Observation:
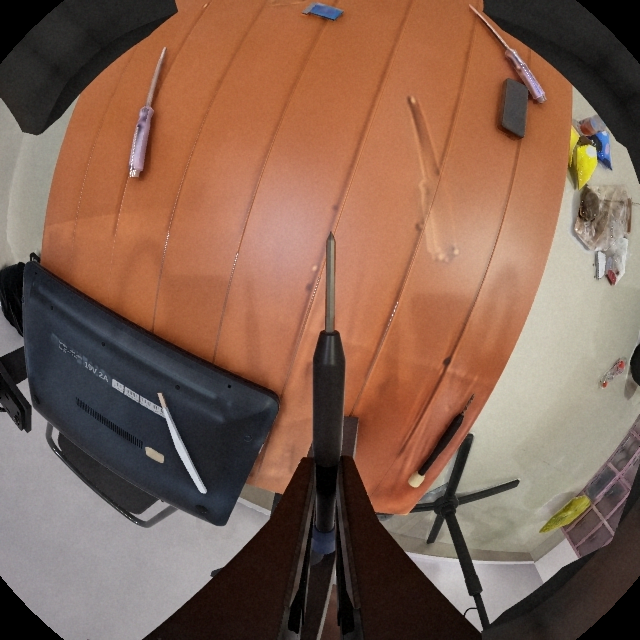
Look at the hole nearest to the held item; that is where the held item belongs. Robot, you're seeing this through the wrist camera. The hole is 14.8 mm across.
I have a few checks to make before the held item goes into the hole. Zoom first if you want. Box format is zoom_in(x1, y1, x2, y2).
zoom_in(280, 490, 390, 600)
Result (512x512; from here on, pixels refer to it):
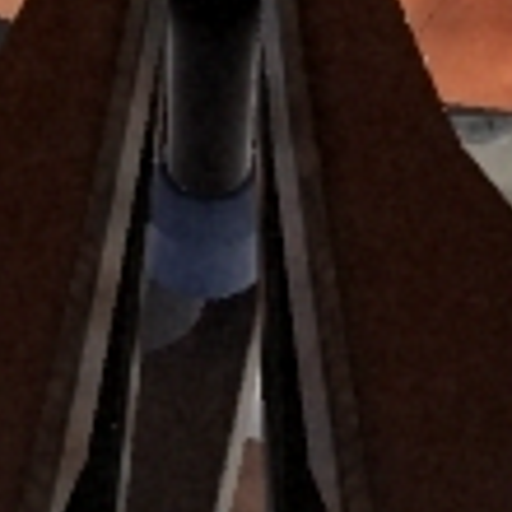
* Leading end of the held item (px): (205,255)
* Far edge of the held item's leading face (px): (203,207)
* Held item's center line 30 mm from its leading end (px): (210,97)
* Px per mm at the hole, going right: 9.8
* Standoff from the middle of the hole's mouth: 4.8 mm
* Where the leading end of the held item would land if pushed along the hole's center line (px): (204,275)
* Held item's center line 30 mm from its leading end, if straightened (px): (208,99)

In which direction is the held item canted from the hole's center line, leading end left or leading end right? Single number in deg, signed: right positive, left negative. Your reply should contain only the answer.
0

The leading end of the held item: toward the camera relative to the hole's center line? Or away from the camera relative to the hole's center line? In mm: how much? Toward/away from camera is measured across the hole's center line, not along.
Away, 2.2 mm

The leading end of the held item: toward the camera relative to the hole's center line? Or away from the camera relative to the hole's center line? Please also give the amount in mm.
Away, 2.2 mm
